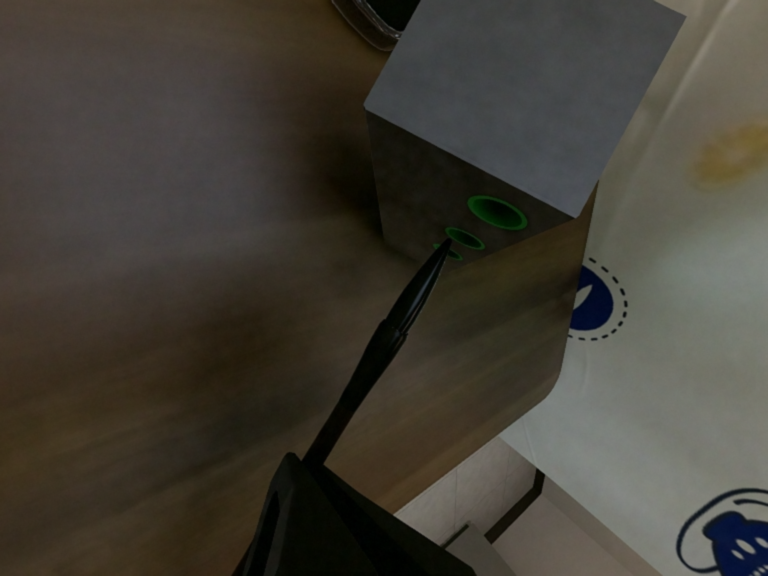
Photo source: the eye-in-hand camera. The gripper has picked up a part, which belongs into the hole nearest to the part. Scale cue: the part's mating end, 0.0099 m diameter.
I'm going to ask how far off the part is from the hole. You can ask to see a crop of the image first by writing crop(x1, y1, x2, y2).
crop(390, 200, 500, 310)
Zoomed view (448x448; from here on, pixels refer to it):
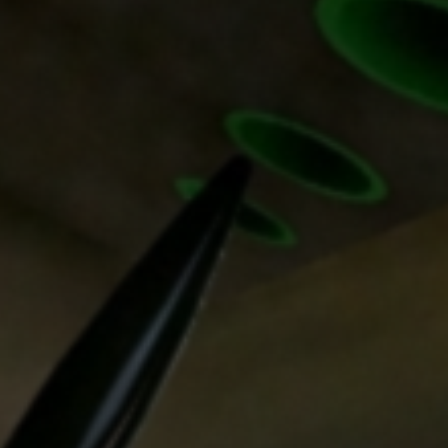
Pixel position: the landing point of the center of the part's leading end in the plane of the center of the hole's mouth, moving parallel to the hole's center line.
(254,140)
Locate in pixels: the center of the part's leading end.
(247,155)
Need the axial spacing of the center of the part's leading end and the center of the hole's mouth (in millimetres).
1.4 mm
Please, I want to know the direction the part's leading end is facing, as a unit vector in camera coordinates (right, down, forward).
[0.52, -0.85, -0.08]
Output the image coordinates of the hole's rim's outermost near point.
(315,138)
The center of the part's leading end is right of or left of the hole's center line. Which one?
Left
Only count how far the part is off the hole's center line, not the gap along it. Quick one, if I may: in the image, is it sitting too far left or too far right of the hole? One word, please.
left
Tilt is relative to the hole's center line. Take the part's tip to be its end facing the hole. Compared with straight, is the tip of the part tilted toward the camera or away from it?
The tip is tilted 4.6° toward the camera.
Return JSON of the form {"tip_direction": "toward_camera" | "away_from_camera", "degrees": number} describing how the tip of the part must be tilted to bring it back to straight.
{"tip_direction": "away_from_camera", "degrees": 4.6}
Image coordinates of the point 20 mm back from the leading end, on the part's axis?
(128,347)
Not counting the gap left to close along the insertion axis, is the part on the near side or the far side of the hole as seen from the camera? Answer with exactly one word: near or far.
far
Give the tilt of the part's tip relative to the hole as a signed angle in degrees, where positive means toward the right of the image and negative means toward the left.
+3.1°
